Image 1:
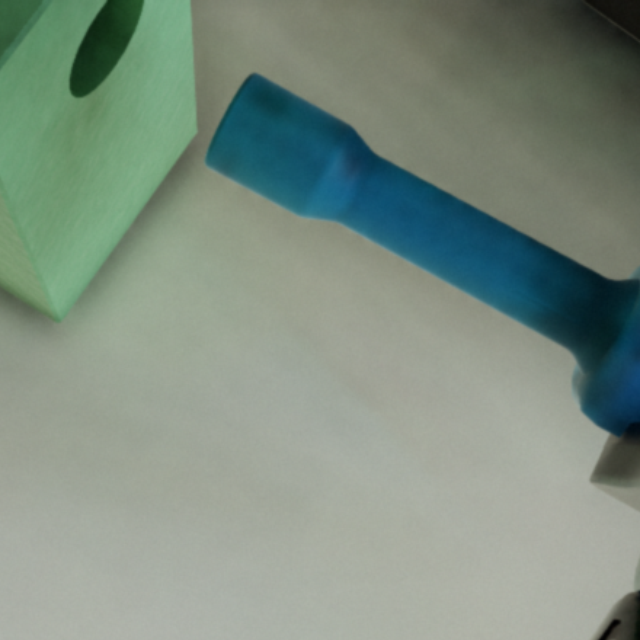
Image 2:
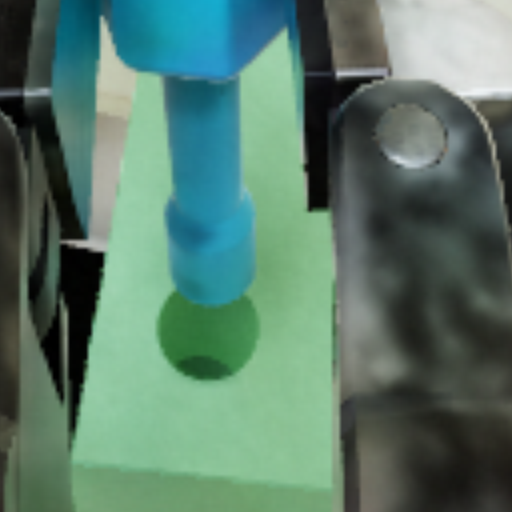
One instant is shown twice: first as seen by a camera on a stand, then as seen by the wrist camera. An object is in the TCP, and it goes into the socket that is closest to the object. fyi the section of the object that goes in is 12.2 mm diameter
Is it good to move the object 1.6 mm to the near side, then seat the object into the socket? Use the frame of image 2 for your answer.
Not yet. Swing the object's rear end 5.4° right and 5.8° to the near side, pivoting on its leading end. Then make that move, and guide it straight in.
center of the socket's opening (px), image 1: [107, 40]
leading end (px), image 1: [227, 118]
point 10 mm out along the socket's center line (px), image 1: [179, 85]
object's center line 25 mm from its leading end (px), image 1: [416, 222]
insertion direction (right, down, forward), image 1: [-0.84, -0.54, 0.09]
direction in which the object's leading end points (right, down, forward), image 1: [-0.88, -0.48, -0.02]
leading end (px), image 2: [213, 266]
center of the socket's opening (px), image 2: [208, 327]
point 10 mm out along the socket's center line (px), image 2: [211, 298]
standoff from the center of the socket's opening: 16.4 mm
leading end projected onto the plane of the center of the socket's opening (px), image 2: [207, 316]
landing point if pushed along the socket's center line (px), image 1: [110, 44]
